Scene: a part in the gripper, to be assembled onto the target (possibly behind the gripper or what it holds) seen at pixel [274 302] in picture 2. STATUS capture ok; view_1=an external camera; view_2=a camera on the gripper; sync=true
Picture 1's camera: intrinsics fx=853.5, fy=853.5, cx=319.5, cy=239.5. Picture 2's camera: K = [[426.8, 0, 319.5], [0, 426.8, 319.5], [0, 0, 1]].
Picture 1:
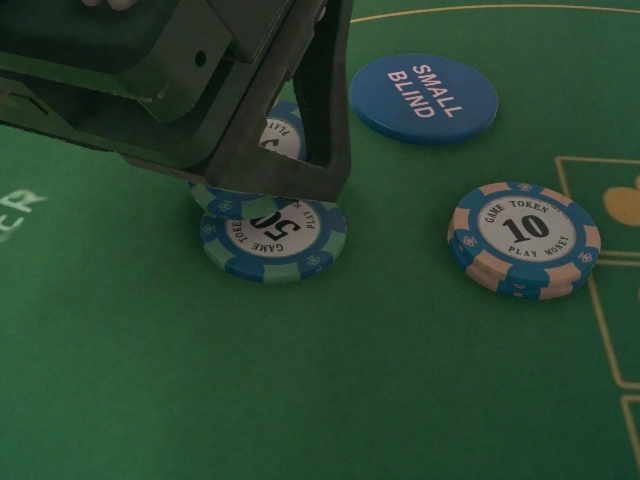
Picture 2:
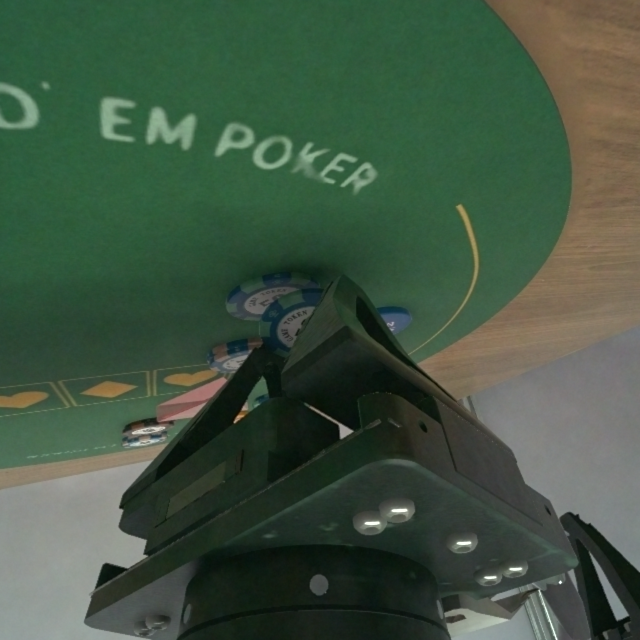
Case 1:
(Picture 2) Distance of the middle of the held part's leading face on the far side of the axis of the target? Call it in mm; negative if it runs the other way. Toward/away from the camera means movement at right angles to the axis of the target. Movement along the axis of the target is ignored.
-0.6

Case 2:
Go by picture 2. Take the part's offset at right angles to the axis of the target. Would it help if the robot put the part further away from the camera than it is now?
Yes

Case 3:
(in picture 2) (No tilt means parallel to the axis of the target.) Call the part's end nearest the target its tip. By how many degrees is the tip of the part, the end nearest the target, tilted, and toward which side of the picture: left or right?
3° to the right

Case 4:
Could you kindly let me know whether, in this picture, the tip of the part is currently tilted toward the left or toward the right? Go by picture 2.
The tip is tilted toward the right.

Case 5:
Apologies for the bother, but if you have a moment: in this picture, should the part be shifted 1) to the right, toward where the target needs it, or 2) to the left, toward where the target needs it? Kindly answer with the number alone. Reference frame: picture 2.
2

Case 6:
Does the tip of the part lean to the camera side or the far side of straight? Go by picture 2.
It leans to the far side, by 22°.

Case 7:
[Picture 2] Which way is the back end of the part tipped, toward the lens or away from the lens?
Toward the lens
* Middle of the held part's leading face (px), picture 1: (258, 161)
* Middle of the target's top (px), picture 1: (273, 223)
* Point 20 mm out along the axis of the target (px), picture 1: (273, 165)
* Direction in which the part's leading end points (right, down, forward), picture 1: [0.30, 0.56, 0.77]
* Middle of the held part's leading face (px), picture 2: (308, 323)
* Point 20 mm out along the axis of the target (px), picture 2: (284, 346)
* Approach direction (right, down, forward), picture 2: [-0.22, -0.91, 0.35]
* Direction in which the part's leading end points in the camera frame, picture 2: [-0.15, -0.72, 0.68]
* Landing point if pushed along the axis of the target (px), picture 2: (301, 295)
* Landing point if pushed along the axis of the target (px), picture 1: (259, 197)
